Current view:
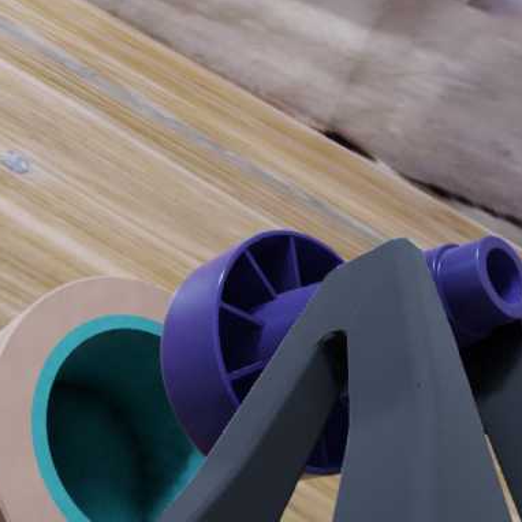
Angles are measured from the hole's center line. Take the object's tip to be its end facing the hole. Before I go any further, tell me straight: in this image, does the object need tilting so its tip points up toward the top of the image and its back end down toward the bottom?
No
